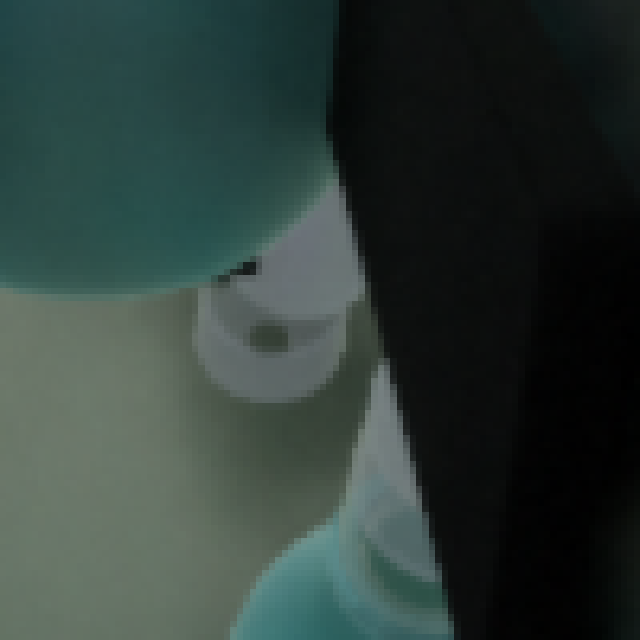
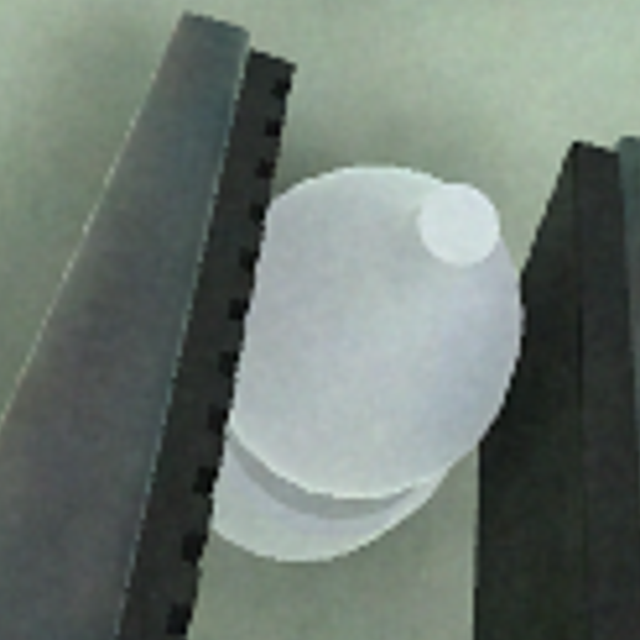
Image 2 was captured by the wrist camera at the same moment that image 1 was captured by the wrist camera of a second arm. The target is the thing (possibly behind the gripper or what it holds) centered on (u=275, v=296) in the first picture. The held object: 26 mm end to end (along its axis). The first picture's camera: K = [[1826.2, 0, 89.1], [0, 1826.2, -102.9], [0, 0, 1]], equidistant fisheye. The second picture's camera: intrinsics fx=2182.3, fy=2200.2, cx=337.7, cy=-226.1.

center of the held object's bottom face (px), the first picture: (298, 252)
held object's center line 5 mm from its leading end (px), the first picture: (304, 231)
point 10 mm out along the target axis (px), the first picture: (281, 252)
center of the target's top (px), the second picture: (335, 390)
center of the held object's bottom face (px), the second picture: (350, 343)
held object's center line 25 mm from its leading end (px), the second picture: (455, 229)
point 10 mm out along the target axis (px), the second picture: (376, 362)
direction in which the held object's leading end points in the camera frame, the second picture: [-0.23, 0.47, 0.85]
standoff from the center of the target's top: 11 mm
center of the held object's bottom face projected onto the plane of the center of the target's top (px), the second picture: (308, 373)
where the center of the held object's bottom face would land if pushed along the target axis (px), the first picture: (291, 298)
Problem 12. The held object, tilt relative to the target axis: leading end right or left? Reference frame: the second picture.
right
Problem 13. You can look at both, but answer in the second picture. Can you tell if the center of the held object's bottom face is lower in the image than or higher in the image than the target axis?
higher
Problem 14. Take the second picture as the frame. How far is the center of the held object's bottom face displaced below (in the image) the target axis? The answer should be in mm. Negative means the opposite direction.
-1
